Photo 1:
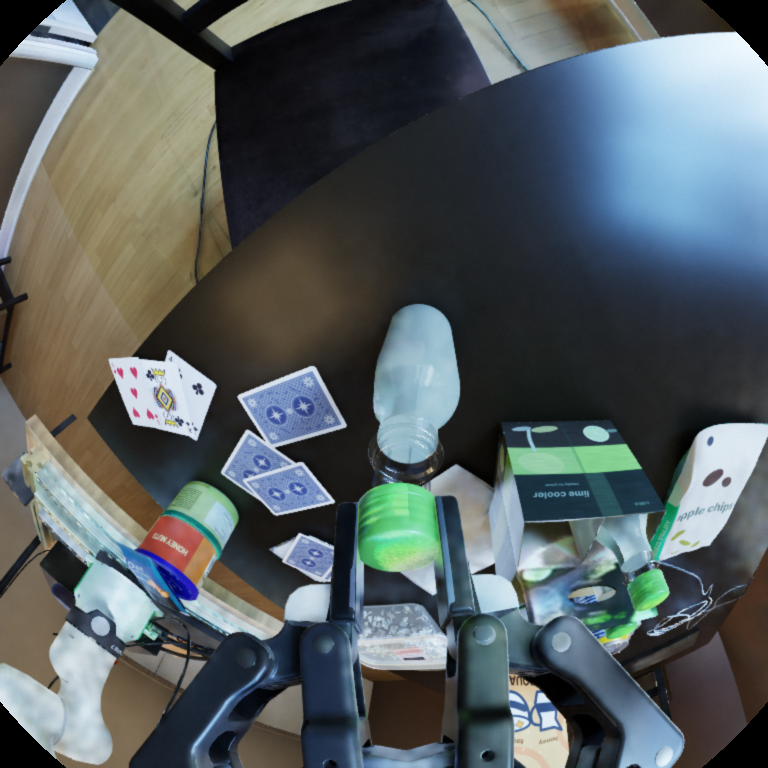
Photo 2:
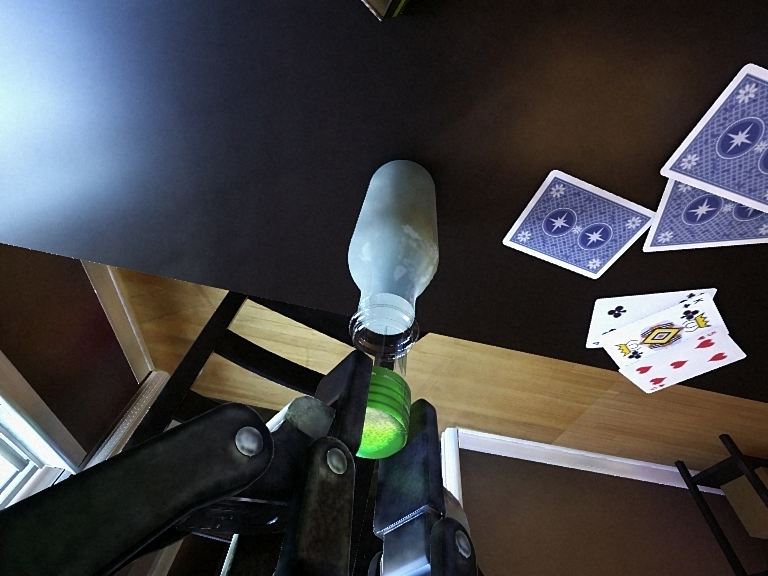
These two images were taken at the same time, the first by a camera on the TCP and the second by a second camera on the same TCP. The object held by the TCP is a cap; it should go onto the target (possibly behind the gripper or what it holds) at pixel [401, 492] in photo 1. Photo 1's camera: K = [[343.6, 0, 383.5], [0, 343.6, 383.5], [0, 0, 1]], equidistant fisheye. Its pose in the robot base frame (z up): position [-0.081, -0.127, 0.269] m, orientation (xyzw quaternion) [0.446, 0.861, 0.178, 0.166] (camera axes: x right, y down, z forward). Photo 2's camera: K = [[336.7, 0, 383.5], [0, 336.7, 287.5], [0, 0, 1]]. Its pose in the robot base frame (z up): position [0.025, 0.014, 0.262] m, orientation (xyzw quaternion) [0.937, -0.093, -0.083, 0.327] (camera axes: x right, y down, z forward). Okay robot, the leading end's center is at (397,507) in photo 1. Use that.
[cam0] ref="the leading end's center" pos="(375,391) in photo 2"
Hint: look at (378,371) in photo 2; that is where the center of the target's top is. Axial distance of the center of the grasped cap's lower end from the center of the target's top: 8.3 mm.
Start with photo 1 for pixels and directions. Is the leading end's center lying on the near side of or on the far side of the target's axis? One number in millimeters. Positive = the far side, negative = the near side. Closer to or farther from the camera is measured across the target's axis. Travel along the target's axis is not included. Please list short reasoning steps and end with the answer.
Photo 1: leading end at (397,507), target at (401,492)
Photo 2: leading end at (375,391), target at (378,371)
Let g be the gap along the axis, d the offset away from photo 1's camera, and s the offset to the right in photo 1
s ≈ -0.4 mm
In photo 1 it looks 5.2 mm out along the axis: 0.71 g + 0.7 d = 5.2
In photo 2 it looks 7.2 mm out along the axis: 0.8 g - 0.45 d - 0.4 s = 7.2
Solving: g = 8.3 mm, d = -1.0 mm
Final answer: -1.0
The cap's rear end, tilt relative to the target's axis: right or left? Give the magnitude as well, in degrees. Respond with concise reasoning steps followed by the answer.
Leading end at (397,507)
10 mm back along its center line: (398,533)
If it were straight, that would be at (394,531)
The difference has a component of 4.1 px right
At about 3.32 px/mm, that's 4.1 / 3.32 = 1.2 mm
Its rear end leans asin(1.2 / 10) = 7° that way, so its leading end points left
Final answer: 7 degrees right
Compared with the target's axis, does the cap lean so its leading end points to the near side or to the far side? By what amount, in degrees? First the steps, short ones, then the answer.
Leading end at (397,507)
10 mm back along its center line: (398,533)
If it were straight, that would be at (394,531)
The difference has a component of 1.5 px to the far side
At about 1.97 px/mm, that's 1.5 / 1.97 = 0.8 mm
Its rear end leans asin(0.8 / 10) = 5° that way, so its leading end points to the near side
Final answer: 5 degrees to the near side
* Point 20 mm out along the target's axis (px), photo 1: (394,538)
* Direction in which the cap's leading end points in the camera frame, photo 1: [0.01, -0.53, 0.85]
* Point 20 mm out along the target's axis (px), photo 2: (371,421)
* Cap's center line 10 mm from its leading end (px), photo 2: (370,415)
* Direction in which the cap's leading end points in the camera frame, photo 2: [0.12, -0.51, 0.85]
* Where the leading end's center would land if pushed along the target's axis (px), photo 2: (377,372)
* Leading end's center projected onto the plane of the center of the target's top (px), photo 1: (400,490)
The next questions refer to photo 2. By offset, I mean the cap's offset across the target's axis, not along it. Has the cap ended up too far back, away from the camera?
Yes
